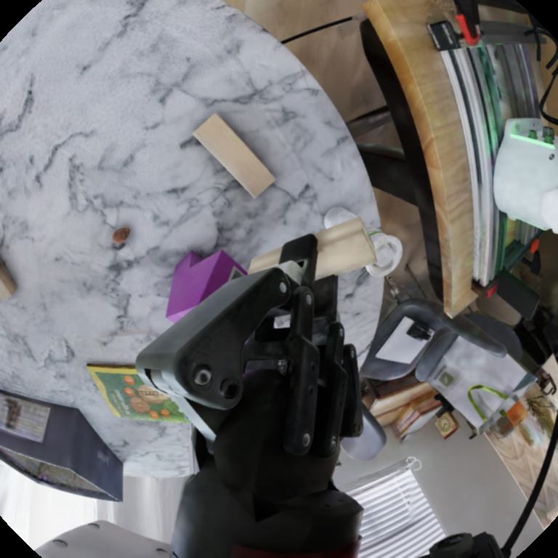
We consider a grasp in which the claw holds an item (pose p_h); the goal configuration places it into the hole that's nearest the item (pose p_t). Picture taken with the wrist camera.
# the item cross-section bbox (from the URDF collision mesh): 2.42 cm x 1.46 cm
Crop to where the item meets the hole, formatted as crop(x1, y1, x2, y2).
crop(190, 200, 440, 450)
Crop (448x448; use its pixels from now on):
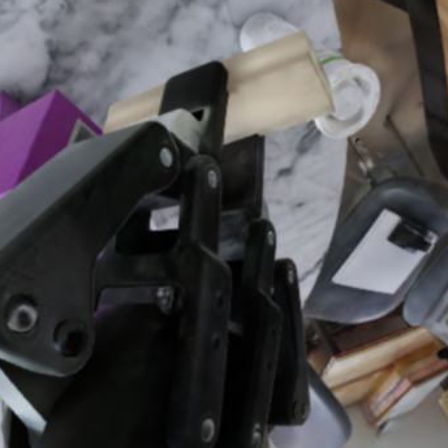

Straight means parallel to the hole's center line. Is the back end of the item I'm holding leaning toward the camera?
No.

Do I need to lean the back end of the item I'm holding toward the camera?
Yes.

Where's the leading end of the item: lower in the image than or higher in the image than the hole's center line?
Higher

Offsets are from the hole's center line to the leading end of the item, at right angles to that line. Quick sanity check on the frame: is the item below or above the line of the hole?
Above

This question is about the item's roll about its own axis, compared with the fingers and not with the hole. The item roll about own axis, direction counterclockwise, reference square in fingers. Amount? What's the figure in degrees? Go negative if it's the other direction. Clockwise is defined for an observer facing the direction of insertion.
-1.0

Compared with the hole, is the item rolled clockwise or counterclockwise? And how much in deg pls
Counterclockwise, 2.2°

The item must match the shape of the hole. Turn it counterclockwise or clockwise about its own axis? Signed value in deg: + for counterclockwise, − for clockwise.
-2.2

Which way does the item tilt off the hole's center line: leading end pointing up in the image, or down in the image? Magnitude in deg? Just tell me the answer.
Up, 1.4°

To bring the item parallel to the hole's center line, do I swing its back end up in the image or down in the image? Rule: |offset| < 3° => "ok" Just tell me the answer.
ok

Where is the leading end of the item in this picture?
x=125, y=139

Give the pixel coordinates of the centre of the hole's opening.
x=98, y=162

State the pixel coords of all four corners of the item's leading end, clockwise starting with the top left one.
x=109, y=105, x=146, y=143, x=141, y=172, x=101, y=135

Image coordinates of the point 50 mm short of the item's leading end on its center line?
x=248, y=96

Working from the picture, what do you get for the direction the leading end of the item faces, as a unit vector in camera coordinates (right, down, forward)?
[-0.83, 0.28, 0.49]

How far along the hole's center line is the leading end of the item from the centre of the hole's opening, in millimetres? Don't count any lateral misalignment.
19 mm

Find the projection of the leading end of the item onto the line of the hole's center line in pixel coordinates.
x=133, y=149

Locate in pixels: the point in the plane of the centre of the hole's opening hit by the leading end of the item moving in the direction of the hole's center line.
x=90, y=153

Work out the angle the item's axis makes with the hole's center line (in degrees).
4.2°
